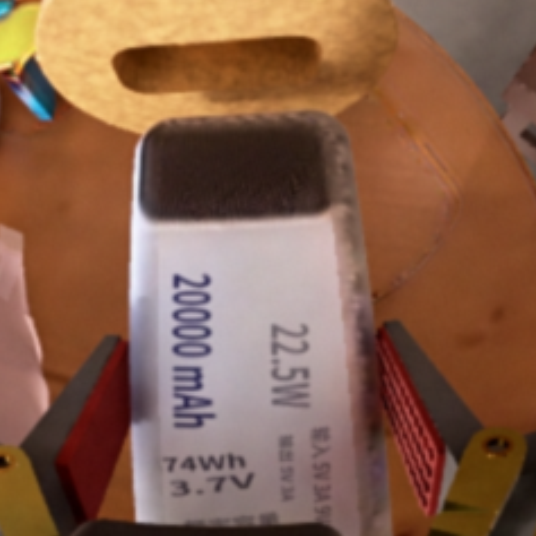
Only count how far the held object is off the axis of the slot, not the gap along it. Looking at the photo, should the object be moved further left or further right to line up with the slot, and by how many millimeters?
Further left, 7.9 mm
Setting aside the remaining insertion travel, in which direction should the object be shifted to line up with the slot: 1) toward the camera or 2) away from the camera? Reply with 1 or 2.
1
